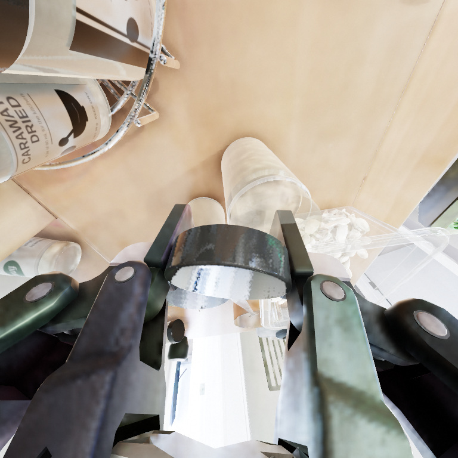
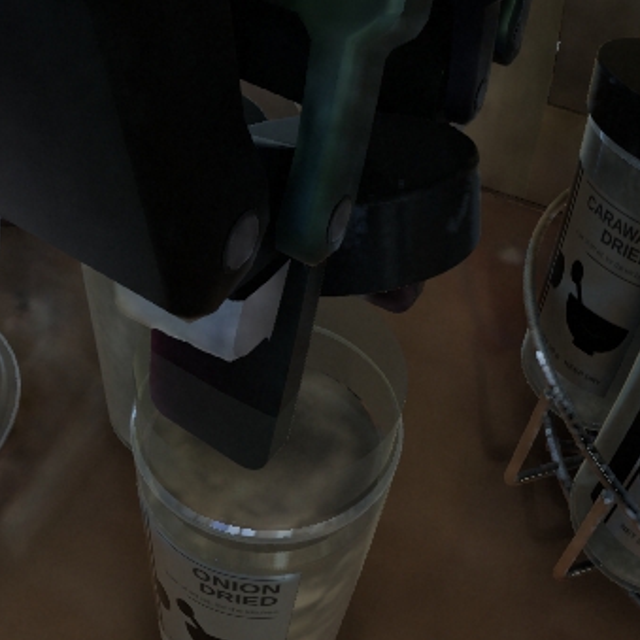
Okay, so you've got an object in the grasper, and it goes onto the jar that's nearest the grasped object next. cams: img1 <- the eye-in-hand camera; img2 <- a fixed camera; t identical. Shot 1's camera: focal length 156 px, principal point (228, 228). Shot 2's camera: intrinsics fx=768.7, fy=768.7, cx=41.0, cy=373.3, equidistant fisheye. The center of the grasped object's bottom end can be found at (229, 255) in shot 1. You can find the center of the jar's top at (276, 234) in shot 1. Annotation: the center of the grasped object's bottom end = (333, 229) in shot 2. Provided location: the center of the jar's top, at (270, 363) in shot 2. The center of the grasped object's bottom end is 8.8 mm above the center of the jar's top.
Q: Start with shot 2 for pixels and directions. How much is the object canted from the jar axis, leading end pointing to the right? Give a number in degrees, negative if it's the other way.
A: 8
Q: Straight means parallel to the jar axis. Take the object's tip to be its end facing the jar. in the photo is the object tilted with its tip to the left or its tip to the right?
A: right
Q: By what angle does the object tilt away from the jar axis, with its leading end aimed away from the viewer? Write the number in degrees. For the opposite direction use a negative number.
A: -15
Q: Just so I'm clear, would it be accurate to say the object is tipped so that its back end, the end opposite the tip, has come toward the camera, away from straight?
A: No
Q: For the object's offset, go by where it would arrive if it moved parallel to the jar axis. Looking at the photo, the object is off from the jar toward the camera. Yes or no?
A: No
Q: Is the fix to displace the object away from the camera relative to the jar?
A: No
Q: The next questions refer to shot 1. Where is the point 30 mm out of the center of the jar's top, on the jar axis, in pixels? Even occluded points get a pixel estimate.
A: (305, 302)
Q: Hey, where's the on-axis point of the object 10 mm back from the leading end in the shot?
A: (227, 280)
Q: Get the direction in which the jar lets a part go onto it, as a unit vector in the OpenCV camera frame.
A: [-0.07, -0.66, 0.74]
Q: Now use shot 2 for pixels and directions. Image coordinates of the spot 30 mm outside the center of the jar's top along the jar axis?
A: (277, 184)
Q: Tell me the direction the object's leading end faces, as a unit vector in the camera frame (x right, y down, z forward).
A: [0.23, 0.84, 0.49]
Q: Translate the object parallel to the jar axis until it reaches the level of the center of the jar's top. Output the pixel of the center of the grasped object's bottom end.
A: (329, 273)
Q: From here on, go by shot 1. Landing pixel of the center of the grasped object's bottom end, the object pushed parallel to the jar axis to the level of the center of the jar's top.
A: (228, 240)
